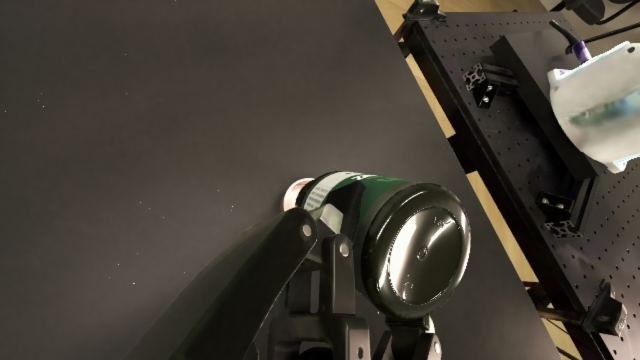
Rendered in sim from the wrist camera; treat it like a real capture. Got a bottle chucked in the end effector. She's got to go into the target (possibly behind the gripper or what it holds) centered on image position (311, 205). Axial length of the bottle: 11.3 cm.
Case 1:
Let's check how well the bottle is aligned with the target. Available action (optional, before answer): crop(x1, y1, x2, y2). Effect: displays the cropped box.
crop(160, 50, 470, 360)
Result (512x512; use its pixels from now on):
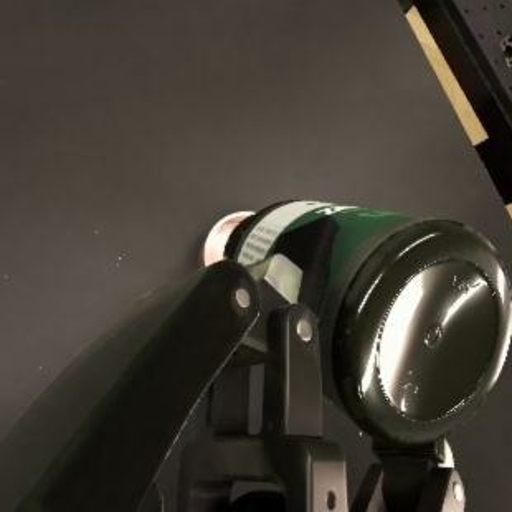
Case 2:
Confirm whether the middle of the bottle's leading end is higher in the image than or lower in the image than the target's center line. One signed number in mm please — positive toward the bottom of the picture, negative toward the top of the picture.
4.2
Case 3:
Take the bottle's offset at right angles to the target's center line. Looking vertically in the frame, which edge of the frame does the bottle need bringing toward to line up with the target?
The top edge
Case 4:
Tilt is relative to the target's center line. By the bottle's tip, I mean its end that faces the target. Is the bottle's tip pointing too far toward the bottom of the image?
No
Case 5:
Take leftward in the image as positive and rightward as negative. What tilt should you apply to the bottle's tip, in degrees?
-6°
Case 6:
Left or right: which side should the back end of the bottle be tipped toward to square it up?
Left
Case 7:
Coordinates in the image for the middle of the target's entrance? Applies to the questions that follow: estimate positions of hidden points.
(250, 256)
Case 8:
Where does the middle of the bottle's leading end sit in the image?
(266, 256)
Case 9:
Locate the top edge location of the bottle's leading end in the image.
(274, 211)
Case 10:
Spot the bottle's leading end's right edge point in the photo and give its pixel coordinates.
(305, 259)
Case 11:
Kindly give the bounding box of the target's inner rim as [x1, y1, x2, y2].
[207, 215, 290, 300]
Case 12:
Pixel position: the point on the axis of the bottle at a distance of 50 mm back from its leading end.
(317, 280)
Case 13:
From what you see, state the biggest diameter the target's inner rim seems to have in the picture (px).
87 px
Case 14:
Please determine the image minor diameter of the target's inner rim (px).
79 px
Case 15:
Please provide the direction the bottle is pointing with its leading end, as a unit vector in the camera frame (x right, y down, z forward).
[-0.42, -0.10, 0.90]
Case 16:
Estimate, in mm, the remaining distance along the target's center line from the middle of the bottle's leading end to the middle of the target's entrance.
18.6 mm
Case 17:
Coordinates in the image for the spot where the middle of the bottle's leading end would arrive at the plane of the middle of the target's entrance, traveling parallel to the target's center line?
(254, 264)
